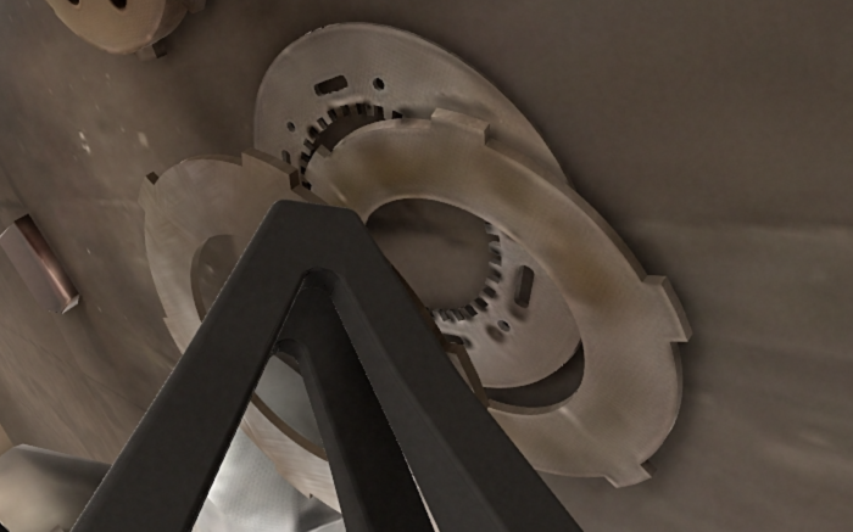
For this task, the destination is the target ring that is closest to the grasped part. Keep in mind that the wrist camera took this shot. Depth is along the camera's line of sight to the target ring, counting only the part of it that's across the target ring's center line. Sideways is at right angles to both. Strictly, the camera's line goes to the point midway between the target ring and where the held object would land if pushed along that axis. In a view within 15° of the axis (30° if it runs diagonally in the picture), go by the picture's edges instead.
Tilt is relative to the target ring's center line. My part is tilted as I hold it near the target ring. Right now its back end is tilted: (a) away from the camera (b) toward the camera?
b

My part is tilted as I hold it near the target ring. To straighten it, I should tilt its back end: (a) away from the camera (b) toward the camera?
a

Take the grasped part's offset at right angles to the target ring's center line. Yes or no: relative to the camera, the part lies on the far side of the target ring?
Yes

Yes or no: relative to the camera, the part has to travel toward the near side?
Yes
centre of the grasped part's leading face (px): (288, 347)
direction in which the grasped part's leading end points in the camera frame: [0.66, -0.42, 0.63]
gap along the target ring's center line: 34.8 mm
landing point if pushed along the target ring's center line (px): (383, 262)
